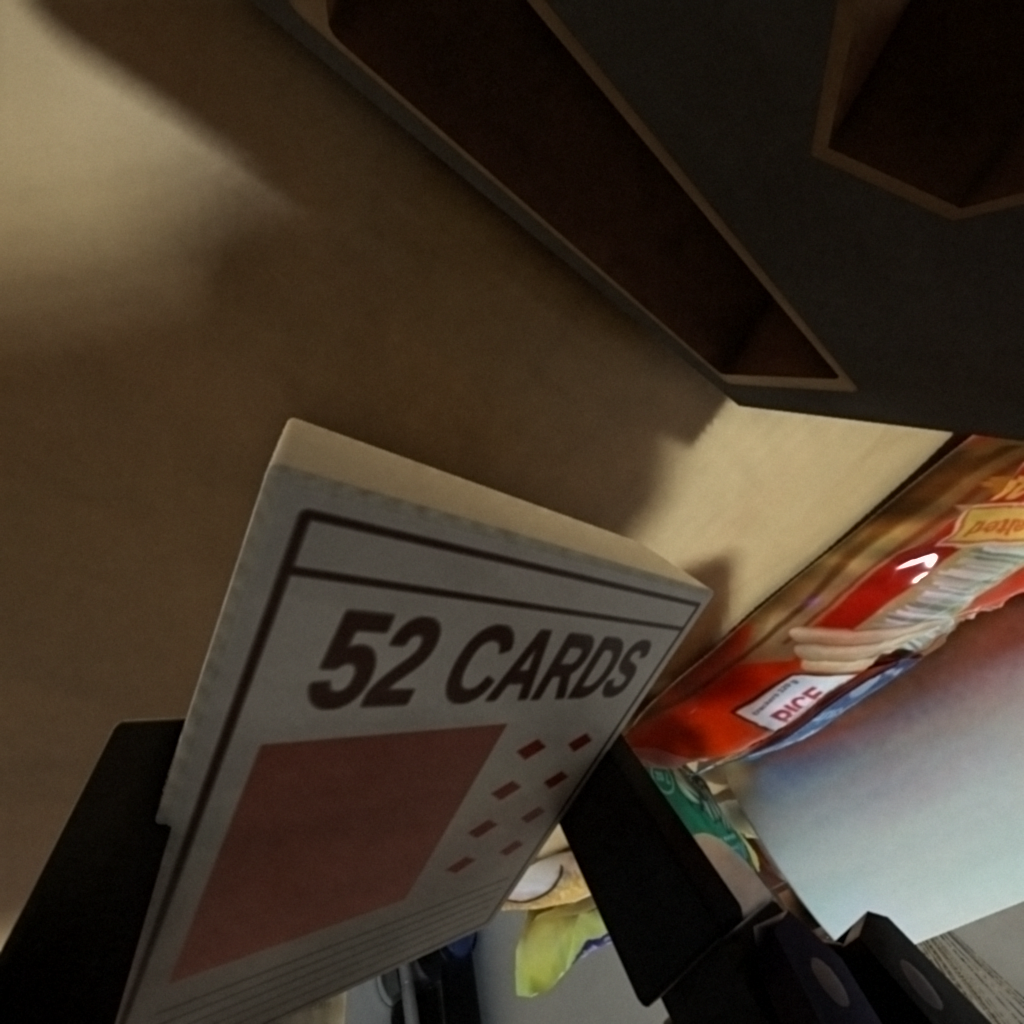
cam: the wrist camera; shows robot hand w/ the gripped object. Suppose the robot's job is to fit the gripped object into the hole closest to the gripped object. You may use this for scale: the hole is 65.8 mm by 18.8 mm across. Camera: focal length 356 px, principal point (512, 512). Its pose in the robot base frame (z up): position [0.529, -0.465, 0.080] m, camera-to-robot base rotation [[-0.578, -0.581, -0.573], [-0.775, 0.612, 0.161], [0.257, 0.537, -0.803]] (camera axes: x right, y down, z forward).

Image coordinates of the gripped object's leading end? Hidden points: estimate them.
(549, 522)

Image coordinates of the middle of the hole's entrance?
(631, 237)

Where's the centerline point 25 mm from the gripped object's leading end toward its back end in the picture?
(475, 663)

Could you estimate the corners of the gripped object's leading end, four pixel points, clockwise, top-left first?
(288, 414), (640, 541), (717, 592), (268, 464)

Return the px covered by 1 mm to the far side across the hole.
5.5

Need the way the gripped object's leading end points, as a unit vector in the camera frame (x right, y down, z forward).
[0.44, -0.87, -0.21]

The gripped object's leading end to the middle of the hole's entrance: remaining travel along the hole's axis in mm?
34.3 mm

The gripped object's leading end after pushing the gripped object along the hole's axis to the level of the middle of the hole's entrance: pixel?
(678, 274)

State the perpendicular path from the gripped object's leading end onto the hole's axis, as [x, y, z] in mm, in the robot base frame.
[6.6, 3.0, -1.1]

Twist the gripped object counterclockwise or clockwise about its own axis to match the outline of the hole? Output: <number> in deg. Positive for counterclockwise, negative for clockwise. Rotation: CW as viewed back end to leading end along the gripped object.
6

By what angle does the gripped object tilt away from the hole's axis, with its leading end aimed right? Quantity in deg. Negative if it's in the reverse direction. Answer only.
0

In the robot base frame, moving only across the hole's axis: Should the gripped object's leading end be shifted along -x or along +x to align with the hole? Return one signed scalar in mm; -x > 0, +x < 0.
-6.6

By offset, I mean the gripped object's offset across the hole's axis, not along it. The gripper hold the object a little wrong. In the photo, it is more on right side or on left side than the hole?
Right side

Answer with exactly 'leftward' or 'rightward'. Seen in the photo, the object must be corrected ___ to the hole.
leftward

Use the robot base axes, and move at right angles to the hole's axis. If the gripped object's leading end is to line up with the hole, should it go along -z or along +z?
-z

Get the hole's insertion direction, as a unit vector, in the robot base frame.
[0.38, -0.90, -0.20]

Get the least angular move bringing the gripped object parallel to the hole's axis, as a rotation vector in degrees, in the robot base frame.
[1, 0, 0]

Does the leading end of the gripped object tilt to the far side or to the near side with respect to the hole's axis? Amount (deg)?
1 deg to the near side

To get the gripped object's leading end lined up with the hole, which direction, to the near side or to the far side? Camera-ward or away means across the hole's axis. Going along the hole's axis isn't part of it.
Near side

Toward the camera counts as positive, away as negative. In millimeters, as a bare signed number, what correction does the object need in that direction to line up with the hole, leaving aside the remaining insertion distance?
2.7
